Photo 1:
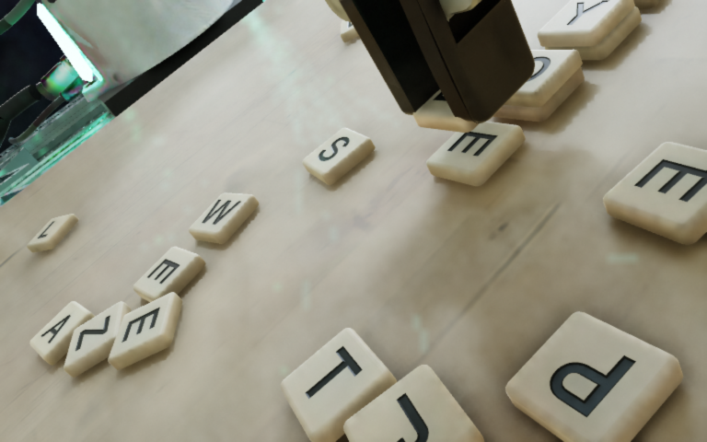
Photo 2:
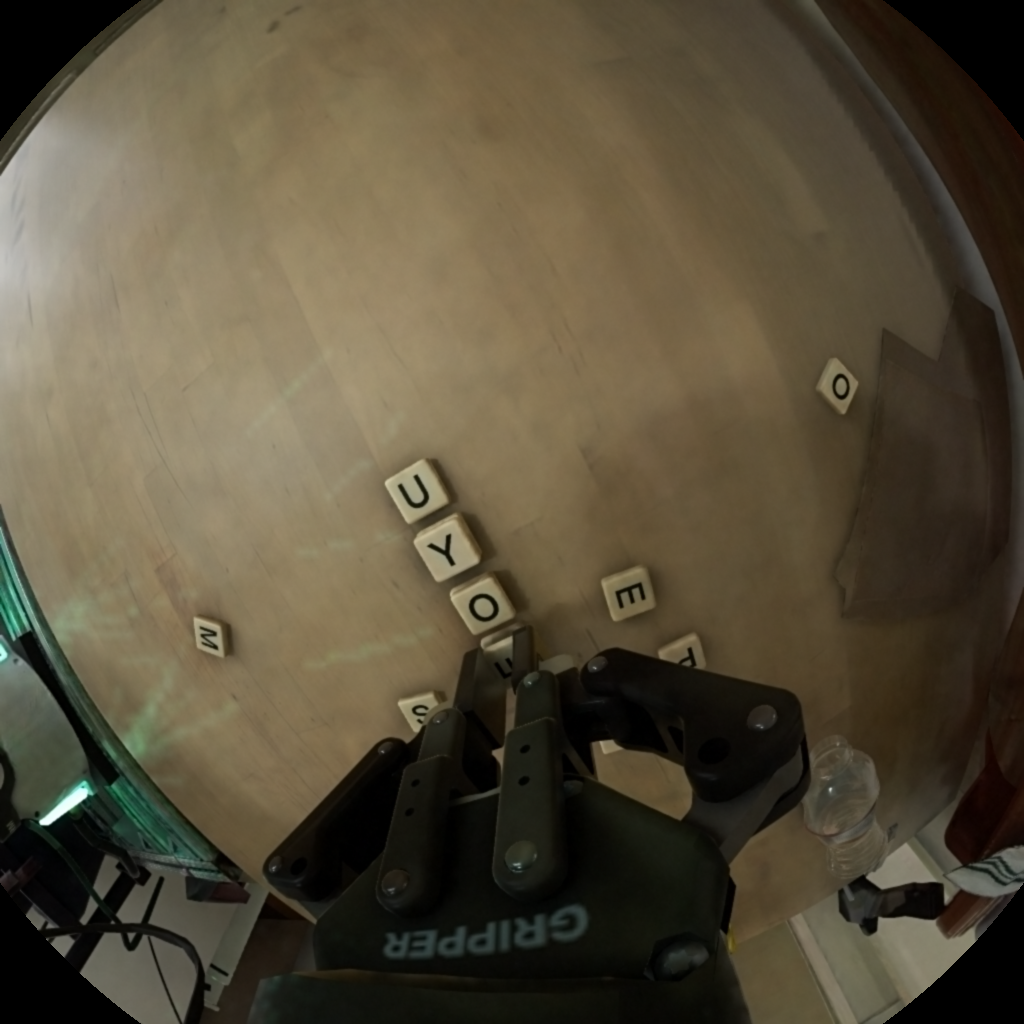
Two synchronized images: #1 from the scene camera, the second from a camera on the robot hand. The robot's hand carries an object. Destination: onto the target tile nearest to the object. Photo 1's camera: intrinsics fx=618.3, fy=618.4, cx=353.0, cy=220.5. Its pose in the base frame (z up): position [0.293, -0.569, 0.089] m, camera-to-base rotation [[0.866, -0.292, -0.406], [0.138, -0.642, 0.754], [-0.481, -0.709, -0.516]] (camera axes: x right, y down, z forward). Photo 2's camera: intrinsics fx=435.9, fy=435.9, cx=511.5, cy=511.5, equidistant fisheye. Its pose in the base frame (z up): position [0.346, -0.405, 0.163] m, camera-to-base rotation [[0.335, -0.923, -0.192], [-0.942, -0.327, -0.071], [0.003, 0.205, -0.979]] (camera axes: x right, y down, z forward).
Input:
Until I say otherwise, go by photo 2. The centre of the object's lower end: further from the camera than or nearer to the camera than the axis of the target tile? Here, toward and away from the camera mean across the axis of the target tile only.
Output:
nearer

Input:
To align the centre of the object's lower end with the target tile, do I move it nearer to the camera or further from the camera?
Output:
further

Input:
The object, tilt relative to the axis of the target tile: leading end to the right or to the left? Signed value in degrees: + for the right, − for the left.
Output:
1

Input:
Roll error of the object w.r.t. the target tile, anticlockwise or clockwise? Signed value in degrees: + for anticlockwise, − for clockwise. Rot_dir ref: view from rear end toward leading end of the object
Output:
1
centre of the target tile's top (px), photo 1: (470, 143)
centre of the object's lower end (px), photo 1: (466, 106)
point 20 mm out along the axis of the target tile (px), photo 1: (438, 78)
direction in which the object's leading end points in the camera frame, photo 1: [0.48, 0.72, 0.51]
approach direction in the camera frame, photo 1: [0.48, 0.71, 0.52]
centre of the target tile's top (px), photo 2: (510, 652)
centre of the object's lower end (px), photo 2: (512, 659)
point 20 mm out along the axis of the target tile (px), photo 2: (510, 679)
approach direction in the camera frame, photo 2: [0.00, -0.20, 0.98]
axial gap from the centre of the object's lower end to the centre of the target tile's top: 10.2 mm
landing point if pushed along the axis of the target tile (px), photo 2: (512, 646)
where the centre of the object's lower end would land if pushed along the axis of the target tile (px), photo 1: (482, 138)
